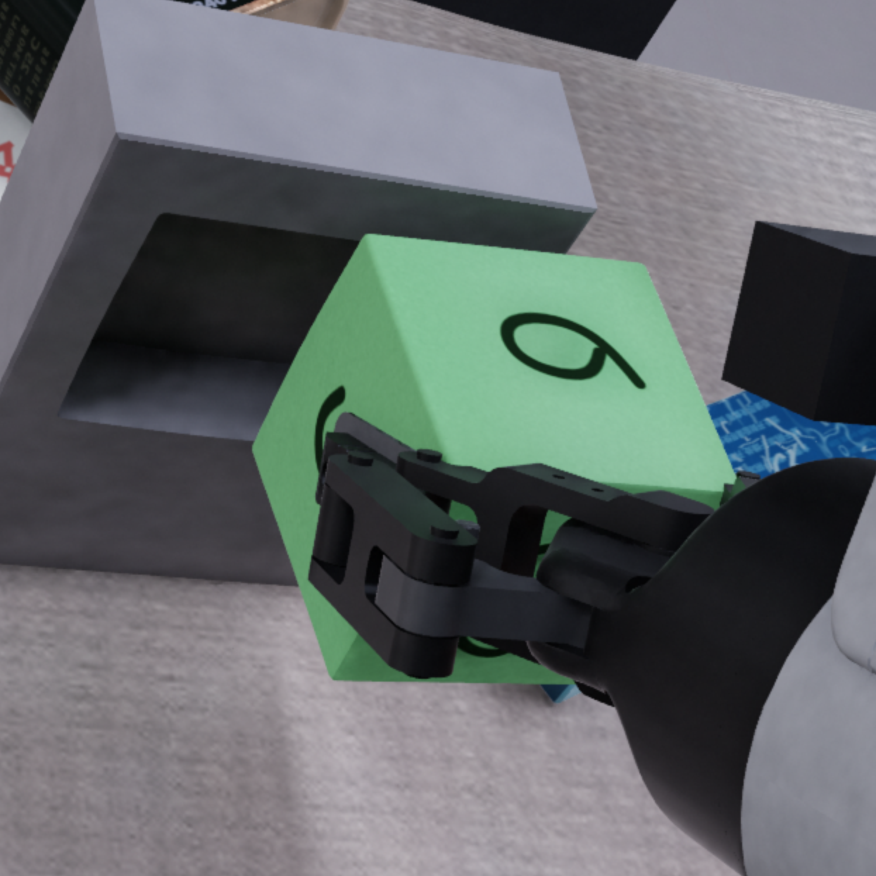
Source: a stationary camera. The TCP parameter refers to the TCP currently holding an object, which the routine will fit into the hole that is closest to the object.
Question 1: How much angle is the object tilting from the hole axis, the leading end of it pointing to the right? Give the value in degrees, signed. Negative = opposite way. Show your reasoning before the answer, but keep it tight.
Leading end at (442, 354)
30 mm back along its center line: (480, 455)
If it were straight, that would be at (468, 463)
The difference has a component of 13.1 px to the right
At about 4.58 px/mm, that's 13.1 / 4.58 = 2.9 mm
Its tail end leans asin(2.9 / 30) = 6° that way, so its leading end points to the left
So: -6
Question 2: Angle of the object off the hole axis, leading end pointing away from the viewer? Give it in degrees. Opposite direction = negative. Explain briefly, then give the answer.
Leading end at (442, 354)
30 mm back along its center line: (480, 455)
If it were straight, that would be at (468, 463)
The difference has a component of 5.2 px toward the viewer
At about 2.53 px/mm, that's 5.2 / 2.53 = 2.1 mm
Its tail end leans asin(2.1 / 30) = 4° that way, so its leading end points away from the viewer
So: 4
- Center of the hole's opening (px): (260, 340)
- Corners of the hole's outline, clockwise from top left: (155, 211), (478, 258), (350, 451), (51, 420)
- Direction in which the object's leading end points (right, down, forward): [-0.27, -0.79, 0.55]
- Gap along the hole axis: 13.9 mm
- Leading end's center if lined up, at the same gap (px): (270, 389)
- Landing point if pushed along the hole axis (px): (431, 306)
